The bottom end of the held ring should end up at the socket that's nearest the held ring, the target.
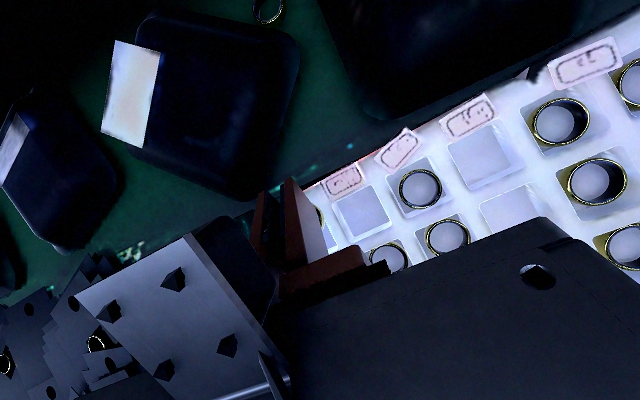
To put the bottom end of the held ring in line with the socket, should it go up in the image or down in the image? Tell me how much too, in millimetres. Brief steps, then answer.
Leading end at (306, 221), socket at (310, 237)
Gap along the axis ≈ 4.8 mm
Pushed straight in, it lands at (309, 220)
Its miss has a component of 17.7 px up in the image
Scale that way ≈ 1.54 px/mm
Offset = 17.7 / 1.54 = 11.5 mm
Answer: Down, 11.5 mm
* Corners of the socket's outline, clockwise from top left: (284, 227), (319, 209), (339, 248), (302, 264)
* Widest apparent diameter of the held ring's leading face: 38 px
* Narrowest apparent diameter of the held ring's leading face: 36 px
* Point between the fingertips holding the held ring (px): (288, 202)
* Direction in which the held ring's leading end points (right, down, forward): [0.27, 0.09, 0.96]
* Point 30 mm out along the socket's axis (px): (293, 251)
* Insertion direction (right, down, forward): [0.27, -0.09, 0.96]
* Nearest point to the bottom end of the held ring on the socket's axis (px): (308, 239)
